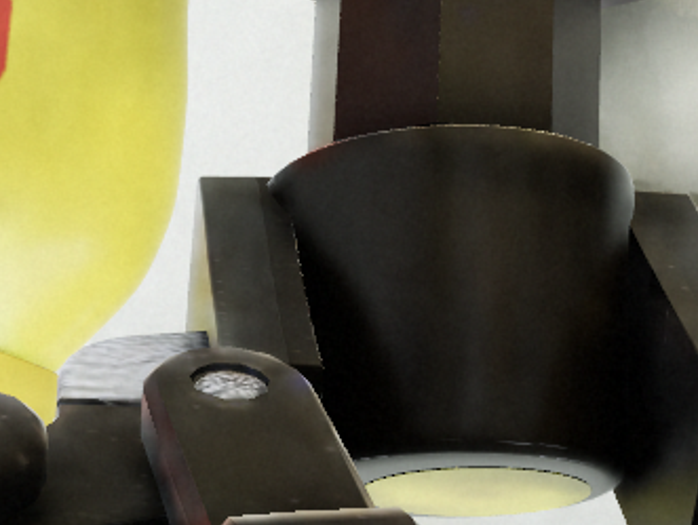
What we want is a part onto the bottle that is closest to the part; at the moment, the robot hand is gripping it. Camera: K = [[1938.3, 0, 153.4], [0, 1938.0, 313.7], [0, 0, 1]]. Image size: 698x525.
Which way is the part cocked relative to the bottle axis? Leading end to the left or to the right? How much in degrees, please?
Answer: Left, 3 degrees
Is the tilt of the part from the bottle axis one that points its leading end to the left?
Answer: Yes
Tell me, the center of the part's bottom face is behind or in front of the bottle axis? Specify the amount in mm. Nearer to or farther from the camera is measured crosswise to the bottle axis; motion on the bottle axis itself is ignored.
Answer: In front, 6.5 mm
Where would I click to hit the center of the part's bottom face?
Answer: (445, 194)
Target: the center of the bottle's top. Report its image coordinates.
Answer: (450, 177)
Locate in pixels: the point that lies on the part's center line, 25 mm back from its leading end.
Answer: (453, 473)
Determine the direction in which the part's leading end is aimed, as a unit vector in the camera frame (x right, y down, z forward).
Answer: [0.02, -0.96, 0.30]
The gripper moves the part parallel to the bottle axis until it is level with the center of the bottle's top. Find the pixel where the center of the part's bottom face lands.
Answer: (447, 151)
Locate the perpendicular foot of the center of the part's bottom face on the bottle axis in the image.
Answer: (448, 219)
